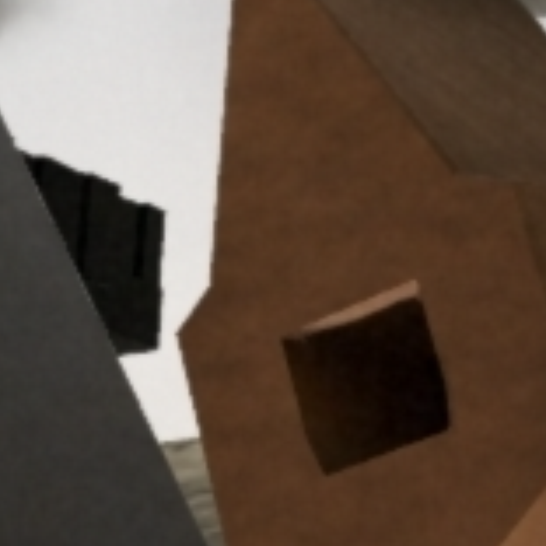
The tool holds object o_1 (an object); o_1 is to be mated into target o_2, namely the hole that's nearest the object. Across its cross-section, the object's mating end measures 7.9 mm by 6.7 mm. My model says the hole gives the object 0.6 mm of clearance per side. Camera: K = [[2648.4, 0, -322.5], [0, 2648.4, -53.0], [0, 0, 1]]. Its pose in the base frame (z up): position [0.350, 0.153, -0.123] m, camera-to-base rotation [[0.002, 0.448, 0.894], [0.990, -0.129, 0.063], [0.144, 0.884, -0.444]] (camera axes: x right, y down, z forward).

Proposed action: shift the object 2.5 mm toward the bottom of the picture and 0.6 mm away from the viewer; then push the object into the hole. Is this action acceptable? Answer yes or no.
No. Tilt the object's rear end 11° toward the bottom of the picture and 4° toward the viewer, pivoting on its leading end. Roll it 13° anticlockwise, as seen from its rear end. Then make that move, and push it straight in.
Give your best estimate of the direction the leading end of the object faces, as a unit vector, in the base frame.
[0.64, 0.75, 0.19]
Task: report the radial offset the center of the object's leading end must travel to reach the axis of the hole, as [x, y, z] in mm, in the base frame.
[1.3, -1.1, 1.9]
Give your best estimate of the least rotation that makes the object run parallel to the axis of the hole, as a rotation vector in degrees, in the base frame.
[-9, 7, 1]
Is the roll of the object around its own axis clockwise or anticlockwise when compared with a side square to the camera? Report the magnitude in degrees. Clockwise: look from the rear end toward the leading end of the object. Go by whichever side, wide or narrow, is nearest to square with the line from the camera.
25° anticlockwise
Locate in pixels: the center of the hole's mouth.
(365, 380)
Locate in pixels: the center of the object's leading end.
(112, 292)
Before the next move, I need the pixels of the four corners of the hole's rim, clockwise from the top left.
(280, 337), (415, 279), (457, 426), (317, 479)
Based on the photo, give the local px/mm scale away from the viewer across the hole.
16.2
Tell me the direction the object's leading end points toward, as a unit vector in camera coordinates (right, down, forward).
[0.77, 0.36, 0.53]
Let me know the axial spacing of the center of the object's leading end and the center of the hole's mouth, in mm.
20.9
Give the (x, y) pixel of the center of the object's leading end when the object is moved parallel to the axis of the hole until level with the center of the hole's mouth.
(381, 334)
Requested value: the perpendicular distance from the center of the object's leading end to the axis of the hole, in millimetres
2.6
